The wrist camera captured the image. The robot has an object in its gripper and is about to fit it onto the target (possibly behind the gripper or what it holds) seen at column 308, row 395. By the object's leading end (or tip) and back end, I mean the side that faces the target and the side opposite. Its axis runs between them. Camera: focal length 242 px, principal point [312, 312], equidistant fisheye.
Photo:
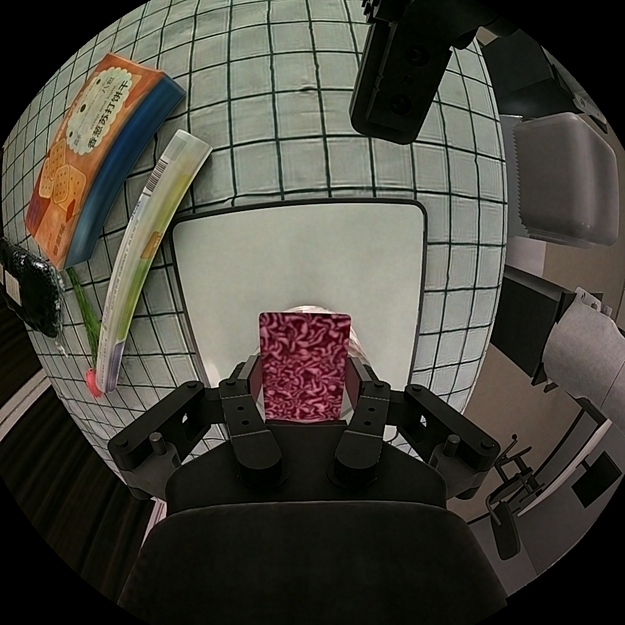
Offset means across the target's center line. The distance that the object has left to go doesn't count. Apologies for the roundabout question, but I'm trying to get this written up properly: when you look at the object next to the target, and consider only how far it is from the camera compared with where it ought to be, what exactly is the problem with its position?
It's too close to the camera
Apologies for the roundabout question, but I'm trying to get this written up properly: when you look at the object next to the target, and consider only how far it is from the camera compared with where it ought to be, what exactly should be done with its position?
Move it farther from the camera
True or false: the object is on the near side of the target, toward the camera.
True
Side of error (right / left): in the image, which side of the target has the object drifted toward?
Left
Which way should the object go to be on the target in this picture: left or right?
right
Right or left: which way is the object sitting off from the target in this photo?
left
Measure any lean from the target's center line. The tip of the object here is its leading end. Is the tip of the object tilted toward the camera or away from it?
away
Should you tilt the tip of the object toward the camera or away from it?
toward
